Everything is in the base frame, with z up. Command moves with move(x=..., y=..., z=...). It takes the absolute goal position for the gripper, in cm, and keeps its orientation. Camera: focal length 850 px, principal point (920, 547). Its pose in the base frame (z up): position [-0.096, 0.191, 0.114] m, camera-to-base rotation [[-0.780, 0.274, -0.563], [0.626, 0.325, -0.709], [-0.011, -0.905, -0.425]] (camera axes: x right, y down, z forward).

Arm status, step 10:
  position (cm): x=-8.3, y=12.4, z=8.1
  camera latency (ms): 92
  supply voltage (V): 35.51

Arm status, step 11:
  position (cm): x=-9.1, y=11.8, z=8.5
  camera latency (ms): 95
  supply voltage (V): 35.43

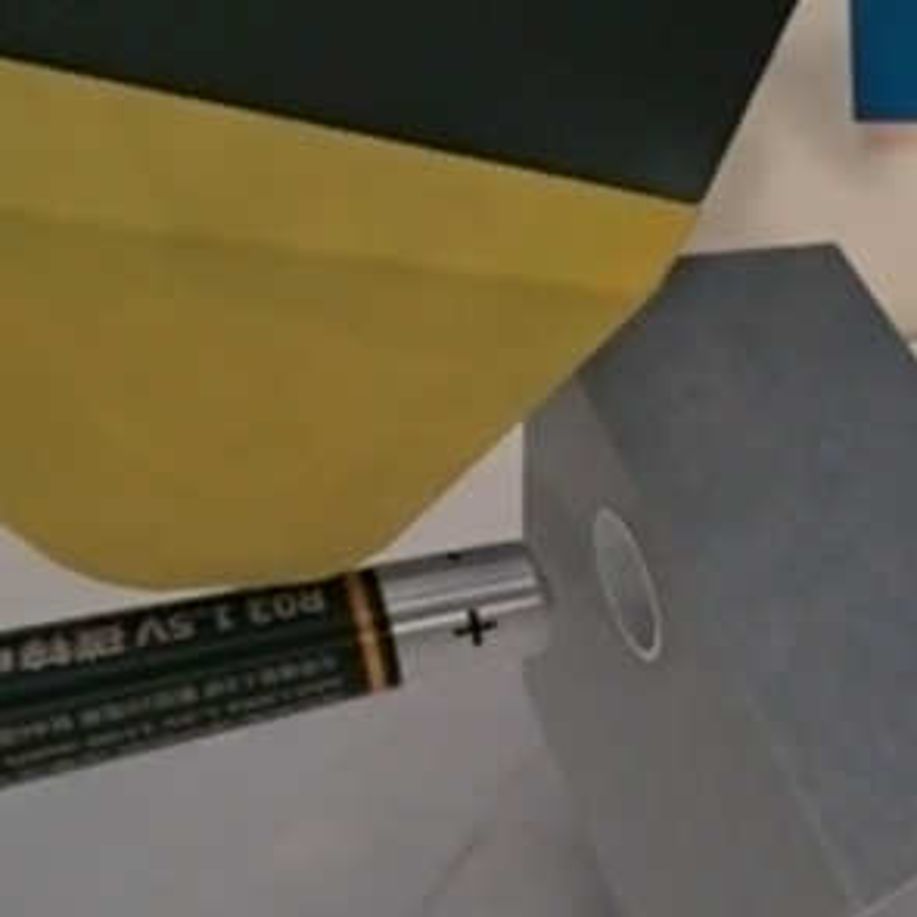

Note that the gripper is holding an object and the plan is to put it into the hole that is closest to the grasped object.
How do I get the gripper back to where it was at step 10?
move(x=-8.3, y=12.4, z=8.1)

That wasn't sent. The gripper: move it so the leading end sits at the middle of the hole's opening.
move(x=-9.7, y=12.1, z=8.5)

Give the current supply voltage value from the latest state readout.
35.43 V
